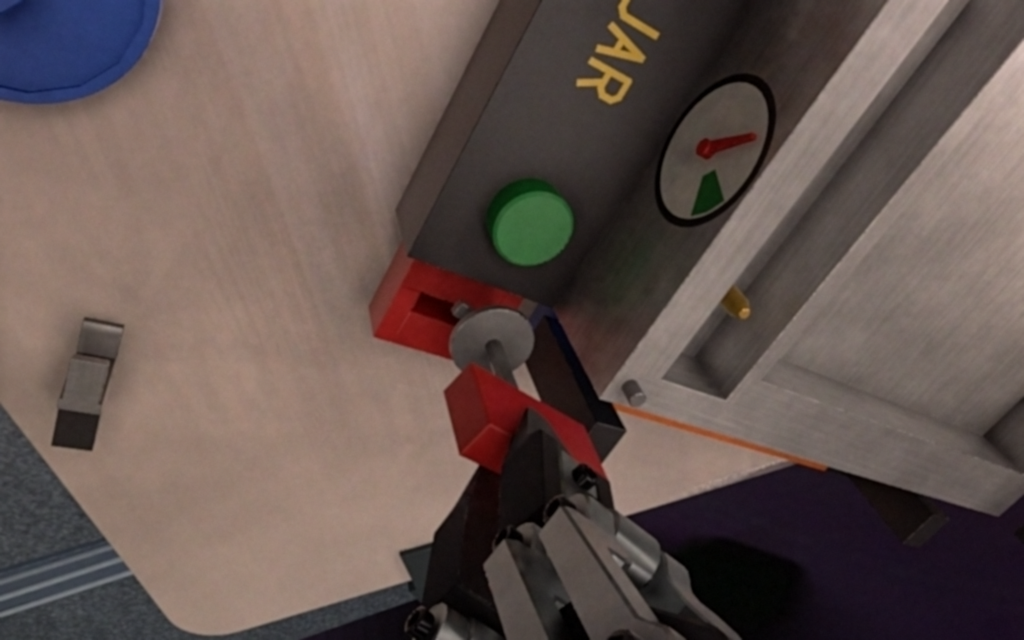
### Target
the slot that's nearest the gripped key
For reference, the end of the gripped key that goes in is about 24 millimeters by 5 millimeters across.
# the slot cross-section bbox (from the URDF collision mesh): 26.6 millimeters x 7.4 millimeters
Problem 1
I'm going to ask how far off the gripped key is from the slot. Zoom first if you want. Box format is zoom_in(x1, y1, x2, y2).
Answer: zoom_in(330, 160, 630, 460)
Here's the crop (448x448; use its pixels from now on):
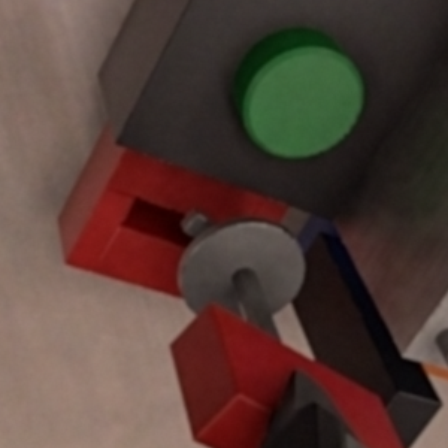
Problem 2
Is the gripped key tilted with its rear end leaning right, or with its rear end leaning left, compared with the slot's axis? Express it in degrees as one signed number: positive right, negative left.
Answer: 0
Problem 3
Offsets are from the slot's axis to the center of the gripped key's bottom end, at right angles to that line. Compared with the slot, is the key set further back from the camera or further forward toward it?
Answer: Further forward
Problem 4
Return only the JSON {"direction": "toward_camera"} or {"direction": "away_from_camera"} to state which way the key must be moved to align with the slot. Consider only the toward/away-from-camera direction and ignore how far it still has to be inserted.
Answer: {"direction": "away_from_camera"}
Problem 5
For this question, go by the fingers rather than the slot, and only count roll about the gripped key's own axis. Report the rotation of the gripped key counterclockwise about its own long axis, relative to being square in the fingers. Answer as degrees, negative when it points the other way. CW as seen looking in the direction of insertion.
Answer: 0
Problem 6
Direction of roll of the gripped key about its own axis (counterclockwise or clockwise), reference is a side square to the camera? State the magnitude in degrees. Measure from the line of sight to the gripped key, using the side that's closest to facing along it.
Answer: Counterclockwise, 32 degrees
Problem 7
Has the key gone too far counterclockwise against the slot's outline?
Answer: No
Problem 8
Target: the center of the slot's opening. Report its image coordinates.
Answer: [182, 229]
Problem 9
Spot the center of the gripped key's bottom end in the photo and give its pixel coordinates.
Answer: [228, 236]
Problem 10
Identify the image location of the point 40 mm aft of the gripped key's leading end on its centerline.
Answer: [272, 357]
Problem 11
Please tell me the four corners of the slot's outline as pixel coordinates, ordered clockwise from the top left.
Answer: [136, 198], [241, 233], [225, 259], [121, 226]
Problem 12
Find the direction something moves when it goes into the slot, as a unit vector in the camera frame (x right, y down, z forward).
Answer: [-0.24, -0.57, 0.79]
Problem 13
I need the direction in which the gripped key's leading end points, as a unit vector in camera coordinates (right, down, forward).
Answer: [-0.24, -0.56, 0.79]
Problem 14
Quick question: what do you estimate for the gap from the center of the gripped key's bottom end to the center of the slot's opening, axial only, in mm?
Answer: 14.5 mm
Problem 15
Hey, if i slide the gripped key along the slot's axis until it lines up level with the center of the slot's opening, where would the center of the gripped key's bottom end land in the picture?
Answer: [214, 199]
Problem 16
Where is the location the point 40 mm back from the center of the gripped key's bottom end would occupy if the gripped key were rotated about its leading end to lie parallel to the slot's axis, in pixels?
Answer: [274, 358]
